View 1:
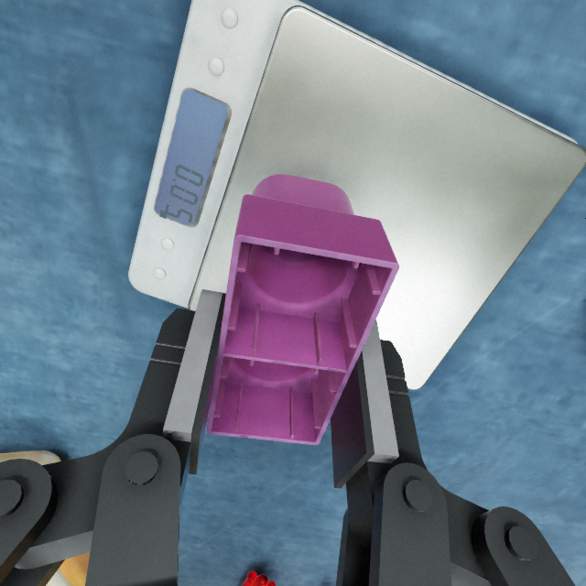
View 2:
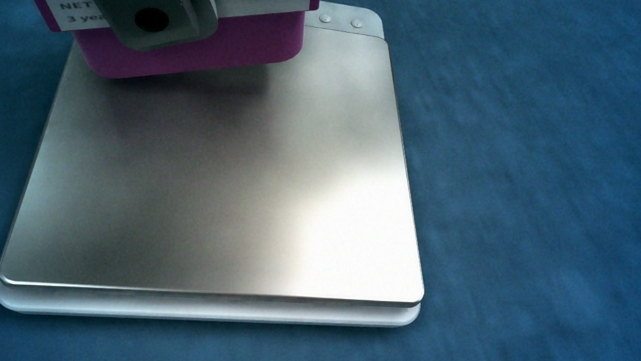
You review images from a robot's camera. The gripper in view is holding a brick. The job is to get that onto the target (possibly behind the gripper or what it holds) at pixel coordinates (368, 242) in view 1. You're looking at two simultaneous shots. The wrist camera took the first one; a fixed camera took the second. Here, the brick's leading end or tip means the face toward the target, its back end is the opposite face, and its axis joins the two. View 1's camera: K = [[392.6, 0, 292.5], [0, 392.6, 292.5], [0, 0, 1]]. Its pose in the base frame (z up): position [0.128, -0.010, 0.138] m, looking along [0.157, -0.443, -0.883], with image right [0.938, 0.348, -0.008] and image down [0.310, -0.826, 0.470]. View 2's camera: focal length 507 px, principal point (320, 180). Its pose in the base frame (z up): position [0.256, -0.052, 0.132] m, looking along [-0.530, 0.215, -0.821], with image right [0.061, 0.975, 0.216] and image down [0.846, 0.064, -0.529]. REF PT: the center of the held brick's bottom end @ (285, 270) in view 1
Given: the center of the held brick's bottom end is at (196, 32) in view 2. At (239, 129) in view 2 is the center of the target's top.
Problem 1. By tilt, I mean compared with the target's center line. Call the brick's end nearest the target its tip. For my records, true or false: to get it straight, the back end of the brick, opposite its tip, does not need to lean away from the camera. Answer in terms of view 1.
True
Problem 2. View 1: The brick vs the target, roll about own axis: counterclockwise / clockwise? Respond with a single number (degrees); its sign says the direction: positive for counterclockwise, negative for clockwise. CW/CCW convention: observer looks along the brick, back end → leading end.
10
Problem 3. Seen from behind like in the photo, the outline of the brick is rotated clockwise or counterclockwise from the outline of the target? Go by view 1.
counterclockwise
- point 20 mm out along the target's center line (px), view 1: (380, 268)
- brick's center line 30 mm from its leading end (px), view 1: (286, 339)
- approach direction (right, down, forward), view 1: [0.01, -0.47, 0.88]
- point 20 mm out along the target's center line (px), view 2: (246, 81)
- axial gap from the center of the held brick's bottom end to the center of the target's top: 12.2 mm
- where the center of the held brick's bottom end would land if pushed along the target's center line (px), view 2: (196, 63)
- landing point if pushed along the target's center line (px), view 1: (286, 255)
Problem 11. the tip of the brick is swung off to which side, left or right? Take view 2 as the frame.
right
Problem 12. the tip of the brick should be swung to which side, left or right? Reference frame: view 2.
left
